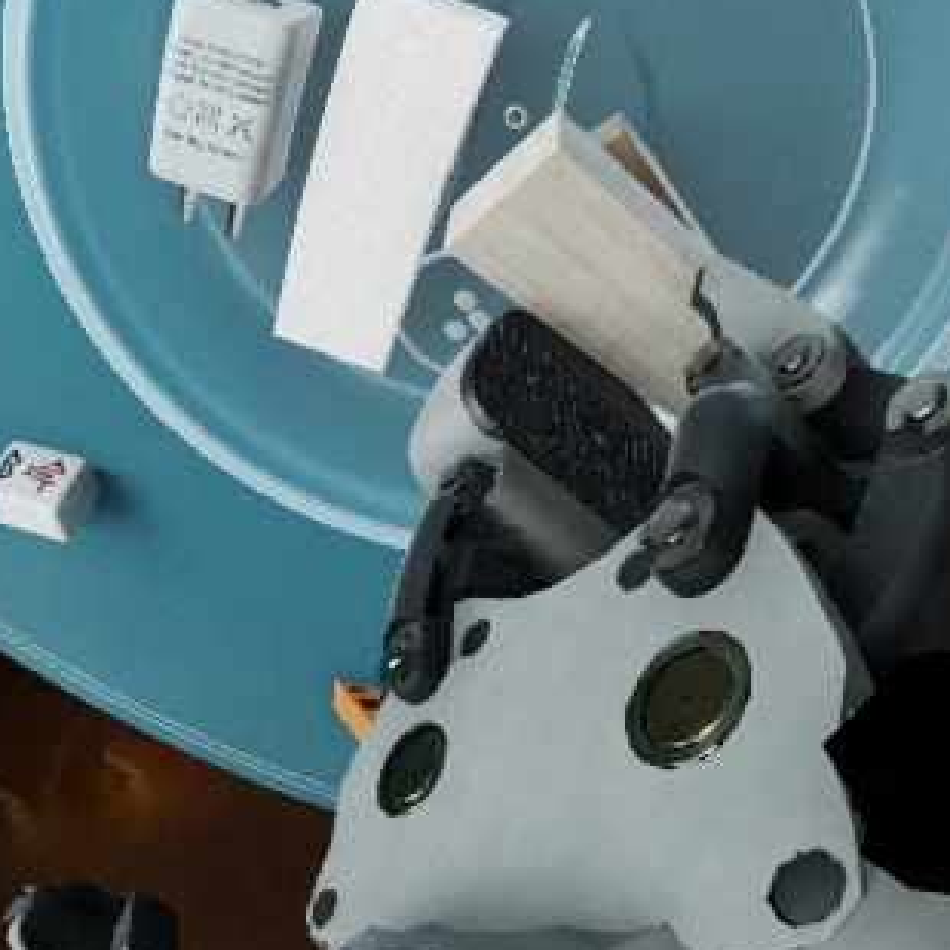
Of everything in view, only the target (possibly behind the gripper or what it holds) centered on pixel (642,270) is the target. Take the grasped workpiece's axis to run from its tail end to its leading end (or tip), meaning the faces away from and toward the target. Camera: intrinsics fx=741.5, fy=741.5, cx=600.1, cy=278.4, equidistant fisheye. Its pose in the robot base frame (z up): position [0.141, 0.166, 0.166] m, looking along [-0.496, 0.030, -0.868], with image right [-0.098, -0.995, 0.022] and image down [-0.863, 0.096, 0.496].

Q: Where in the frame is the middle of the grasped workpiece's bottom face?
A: (658, 289)

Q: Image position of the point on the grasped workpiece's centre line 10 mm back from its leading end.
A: (663, 320)

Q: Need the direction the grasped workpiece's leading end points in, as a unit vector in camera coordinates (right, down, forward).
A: [-0.04, -0.62, 0.78]

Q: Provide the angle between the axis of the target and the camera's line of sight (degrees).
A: 29.4

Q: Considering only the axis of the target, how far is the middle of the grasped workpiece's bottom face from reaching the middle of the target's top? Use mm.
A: 8.4 mm

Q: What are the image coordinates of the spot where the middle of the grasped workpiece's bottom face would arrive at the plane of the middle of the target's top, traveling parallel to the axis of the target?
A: (655, 270)

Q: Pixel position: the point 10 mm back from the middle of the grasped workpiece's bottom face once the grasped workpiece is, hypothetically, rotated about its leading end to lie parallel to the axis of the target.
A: (663, 315)

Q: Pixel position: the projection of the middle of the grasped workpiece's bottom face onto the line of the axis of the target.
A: (645, 289)

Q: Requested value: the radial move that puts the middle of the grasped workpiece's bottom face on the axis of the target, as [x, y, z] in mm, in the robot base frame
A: [0.5, 2.9, 0.0]

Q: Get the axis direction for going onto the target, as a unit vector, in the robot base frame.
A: [0.00, 0.00, -1.00]

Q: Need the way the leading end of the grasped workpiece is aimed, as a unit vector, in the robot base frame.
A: [0.15, 0.00, -0.99]

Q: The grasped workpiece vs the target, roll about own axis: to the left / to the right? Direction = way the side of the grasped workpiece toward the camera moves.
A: left

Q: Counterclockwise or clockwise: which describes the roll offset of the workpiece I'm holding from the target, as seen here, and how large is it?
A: Counterclockwise, 9.7°.

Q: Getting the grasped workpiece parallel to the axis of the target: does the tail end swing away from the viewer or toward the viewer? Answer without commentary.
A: toward
